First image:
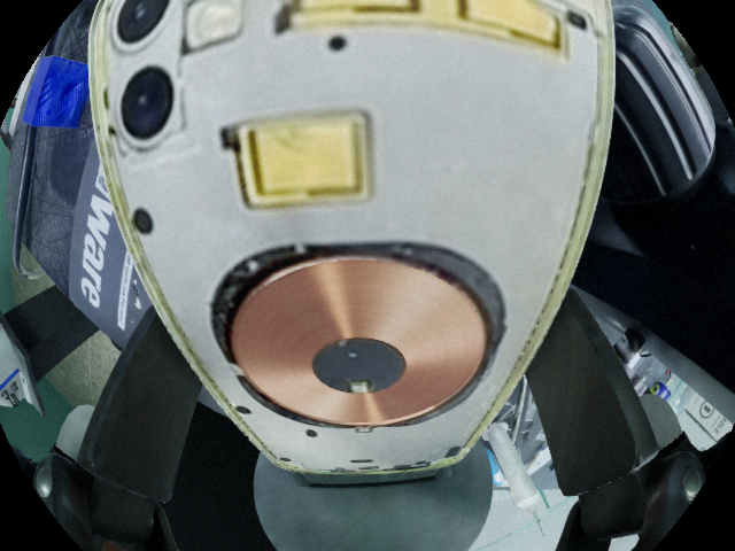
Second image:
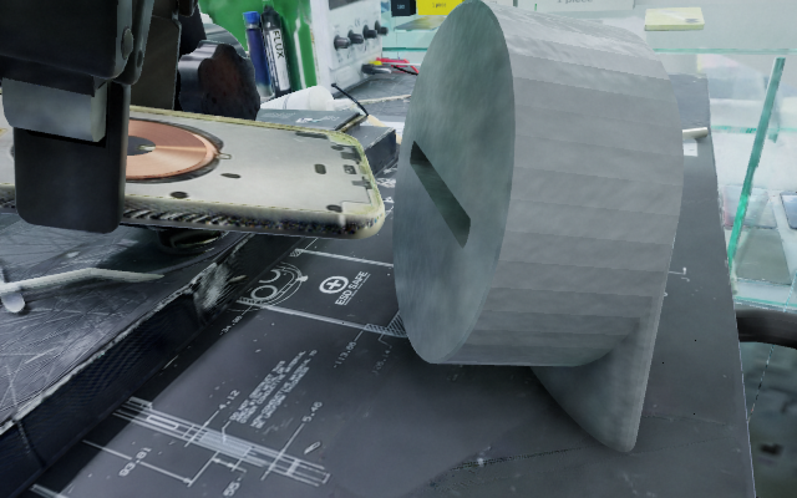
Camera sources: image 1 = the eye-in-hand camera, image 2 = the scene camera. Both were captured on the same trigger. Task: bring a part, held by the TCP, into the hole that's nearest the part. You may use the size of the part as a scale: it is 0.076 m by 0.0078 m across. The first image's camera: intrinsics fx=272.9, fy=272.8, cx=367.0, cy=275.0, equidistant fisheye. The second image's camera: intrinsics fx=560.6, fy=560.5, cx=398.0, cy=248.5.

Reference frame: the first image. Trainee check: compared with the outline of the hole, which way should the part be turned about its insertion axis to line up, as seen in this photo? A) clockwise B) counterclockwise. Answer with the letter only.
B
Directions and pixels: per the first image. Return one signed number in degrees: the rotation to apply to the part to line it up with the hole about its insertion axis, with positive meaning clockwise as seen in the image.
-2
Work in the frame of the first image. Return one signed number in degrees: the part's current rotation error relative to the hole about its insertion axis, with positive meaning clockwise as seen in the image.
2
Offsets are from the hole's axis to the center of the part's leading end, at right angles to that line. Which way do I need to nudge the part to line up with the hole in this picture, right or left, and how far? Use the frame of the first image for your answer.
Right, 1.7 mm
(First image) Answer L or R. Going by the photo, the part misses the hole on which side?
L
